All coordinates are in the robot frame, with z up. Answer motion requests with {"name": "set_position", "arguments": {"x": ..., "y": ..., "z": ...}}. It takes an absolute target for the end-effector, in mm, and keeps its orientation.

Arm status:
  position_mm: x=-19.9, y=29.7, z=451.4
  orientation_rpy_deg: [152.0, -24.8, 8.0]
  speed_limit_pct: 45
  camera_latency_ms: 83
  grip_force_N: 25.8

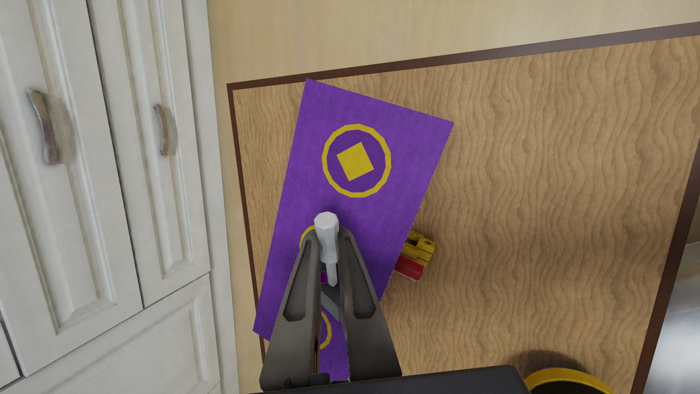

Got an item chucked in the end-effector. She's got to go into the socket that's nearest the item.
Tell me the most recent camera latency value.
83 ms
